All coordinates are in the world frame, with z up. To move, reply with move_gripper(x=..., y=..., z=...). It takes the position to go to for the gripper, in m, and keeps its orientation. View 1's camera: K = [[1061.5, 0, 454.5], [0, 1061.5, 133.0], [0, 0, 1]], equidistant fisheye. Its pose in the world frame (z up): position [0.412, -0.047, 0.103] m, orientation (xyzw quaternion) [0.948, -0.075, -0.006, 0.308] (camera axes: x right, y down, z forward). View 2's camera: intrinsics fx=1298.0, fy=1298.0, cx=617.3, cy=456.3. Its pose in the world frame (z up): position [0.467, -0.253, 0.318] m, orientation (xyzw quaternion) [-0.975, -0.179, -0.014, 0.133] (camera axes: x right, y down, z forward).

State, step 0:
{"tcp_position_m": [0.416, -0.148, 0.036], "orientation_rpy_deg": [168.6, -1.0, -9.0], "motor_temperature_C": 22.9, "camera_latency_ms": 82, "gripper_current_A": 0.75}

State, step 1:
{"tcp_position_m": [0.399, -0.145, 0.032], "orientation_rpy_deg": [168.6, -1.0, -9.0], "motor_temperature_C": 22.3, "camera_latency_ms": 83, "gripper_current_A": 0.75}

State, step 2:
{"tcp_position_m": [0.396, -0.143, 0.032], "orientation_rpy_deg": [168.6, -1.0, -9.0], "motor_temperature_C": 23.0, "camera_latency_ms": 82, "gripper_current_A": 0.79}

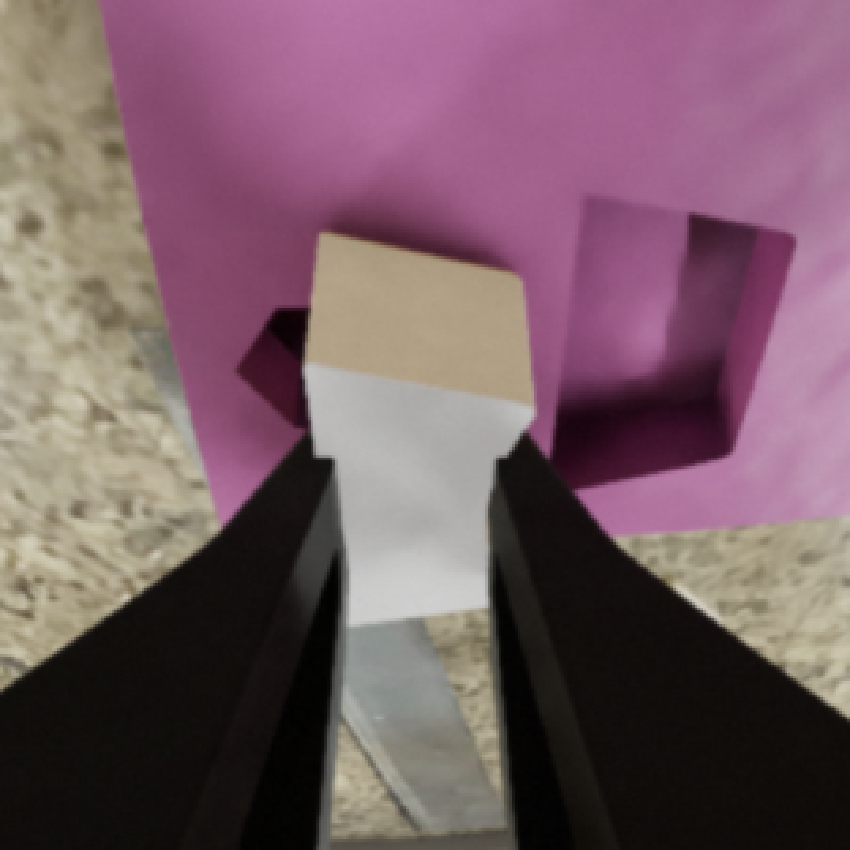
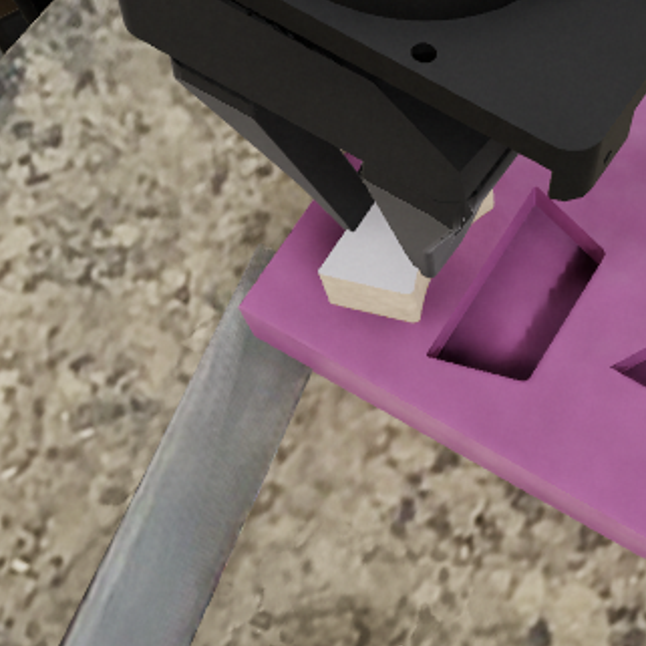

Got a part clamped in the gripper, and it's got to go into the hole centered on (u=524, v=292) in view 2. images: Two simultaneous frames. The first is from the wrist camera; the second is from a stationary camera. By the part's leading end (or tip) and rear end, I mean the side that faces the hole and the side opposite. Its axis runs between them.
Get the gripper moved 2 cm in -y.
move_gripper(x=0.396, y=-0.163, z=0.032)

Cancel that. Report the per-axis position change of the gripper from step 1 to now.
[-0.003, 0.002, 0.000]

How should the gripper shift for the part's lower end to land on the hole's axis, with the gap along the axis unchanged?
move_gripper(x=0.424, y=-0.145, z=0.032)
